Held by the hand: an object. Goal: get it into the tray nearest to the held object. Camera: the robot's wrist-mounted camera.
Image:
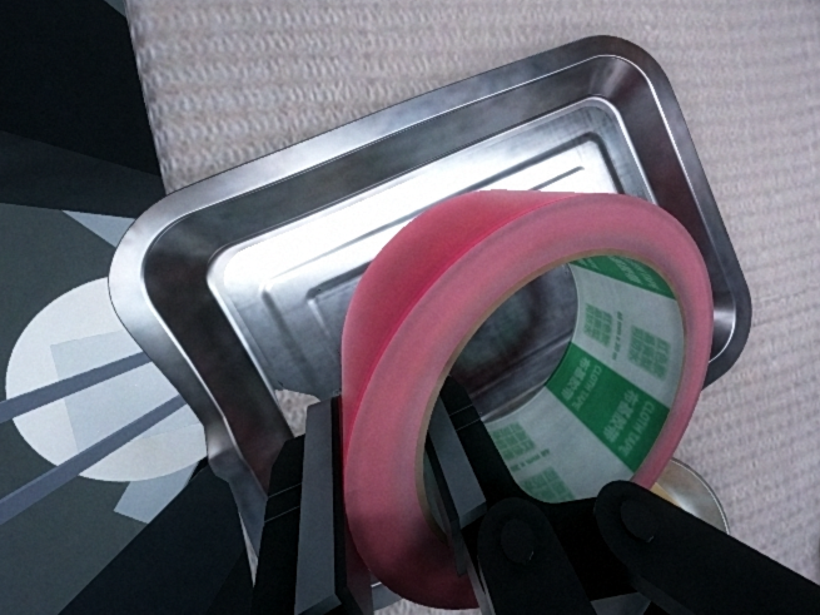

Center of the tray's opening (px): (500, 299)
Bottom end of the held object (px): (494, 331)
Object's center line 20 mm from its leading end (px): (525, 359)
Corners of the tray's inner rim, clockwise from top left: (120, 244), (634, 42), (749, 334), (336, 609)
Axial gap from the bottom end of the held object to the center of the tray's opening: 26 mm
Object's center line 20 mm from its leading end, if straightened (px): (511, 348)
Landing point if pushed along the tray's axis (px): (480, 316)
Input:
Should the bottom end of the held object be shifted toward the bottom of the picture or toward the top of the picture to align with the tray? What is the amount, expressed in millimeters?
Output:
7 mm up
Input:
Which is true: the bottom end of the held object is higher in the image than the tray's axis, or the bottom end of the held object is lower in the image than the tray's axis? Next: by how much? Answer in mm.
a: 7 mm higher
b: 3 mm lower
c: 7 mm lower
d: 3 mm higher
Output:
c
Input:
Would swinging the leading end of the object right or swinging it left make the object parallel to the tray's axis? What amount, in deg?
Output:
14° right
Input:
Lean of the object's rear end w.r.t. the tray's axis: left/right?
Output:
Right
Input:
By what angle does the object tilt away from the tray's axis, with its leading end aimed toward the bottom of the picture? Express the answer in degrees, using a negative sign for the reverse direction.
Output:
-12
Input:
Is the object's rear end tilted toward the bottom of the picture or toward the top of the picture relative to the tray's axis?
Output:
Down
